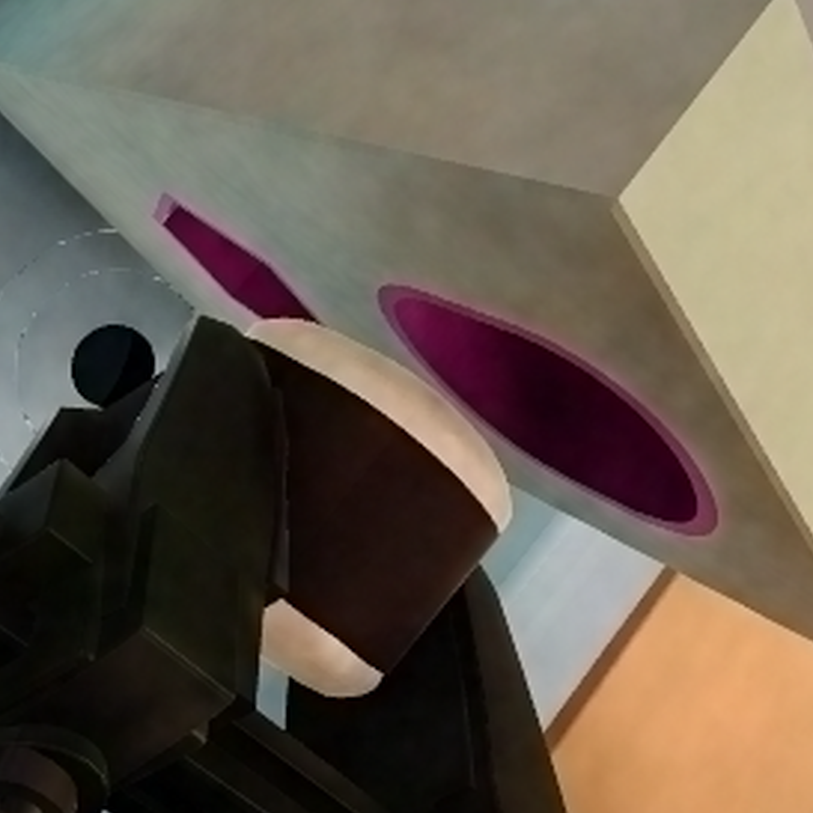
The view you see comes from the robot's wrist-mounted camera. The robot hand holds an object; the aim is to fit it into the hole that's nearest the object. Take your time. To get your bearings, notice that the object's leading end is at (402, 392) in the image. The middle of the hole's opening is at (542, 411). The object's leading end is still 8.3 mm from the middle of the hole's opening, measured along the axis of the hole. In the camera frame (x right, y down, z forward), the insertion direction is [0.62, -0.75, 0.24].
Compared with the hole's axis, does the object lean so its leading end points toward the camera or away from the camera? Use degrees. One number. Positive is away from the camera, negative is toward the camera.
0
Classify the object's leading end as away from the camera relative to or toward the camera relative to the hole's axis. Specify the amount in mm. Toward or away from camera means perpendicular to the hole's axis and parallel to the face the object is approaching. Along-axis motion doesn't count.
Away, 1.2 mm
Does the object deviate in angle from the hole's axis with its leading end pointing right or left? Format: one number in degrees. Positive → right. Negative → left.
-1
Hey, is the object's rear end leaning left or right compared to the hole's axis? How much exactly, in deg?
Right, 1°
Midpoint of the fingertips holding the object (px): (292, 500)
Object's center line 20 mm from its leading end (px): (298, 526)
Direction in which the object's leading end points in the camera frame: [0.61, -0.76, 0.23]
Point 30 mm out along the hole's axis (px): (387, 617)
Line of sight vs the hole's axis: 75°
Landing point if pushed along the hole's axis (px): (444, 339)
